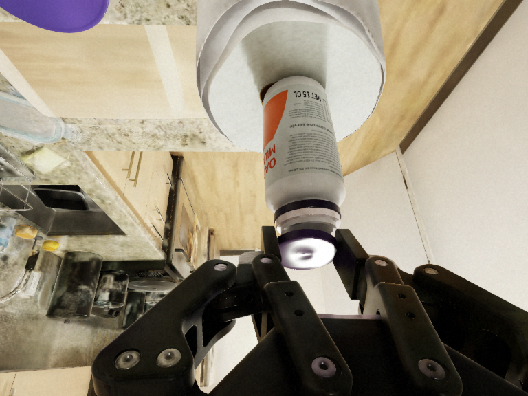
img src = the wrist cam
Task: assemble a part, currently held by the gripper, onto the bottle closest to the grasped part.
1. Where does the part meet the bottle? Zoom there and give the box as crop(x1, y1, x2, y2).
crop(250, 180, 370, 300)
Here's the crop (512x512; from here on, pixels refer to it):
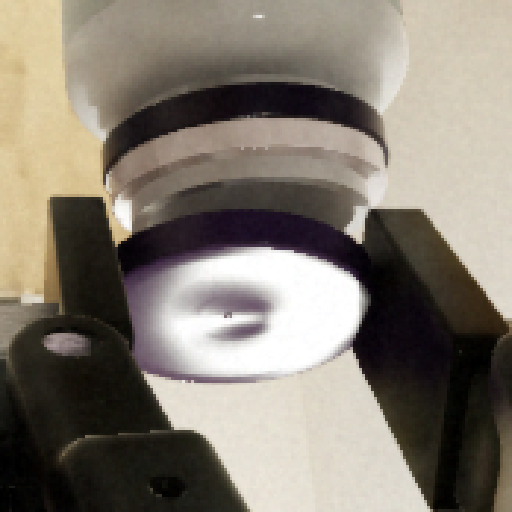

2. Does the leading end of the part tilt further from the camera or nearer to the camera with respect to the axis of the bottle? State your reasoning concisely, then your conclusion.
If it were straight, the part would be seen about 72° from end-on
It's seen about 60° from end-on
Its tail end leans 72 - 60 = 12° nearer to the camera, so its leading end points further from the camera
So: further

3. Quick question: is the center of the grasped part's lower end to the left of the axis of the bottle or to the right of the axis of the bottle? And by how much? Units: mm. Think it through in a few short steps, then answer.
Leading end at x=230, y=287, bottle at x=250, y=223
Gap along the axis ≈ 8.0 mm
Pushed straight on, it lands at x=224, y=231
Its miss has a component of 26.0 px to the left
Scale that way ≈ 7.42 px/mm
Offset = 26.0 / 7.42 = 3.5 mm
So: left, 3.5 mm

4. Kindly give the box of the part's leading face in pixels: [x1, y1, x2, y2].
[89, 208, 374, 354]

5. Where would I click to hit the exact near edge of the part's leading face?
x=221, y=209

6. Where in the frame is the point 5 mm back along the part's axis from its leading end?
x=233, y=321

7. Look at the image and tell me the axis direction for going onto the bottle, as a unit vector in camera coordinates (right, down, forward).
[-0.03, -0.88, 0.47]

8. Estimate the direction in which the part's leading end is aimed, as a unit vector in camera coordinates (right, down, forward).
[0.00, -0.77, 0.64]

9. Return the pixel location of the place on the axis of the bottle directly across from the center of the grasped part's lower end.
x=256, y=280
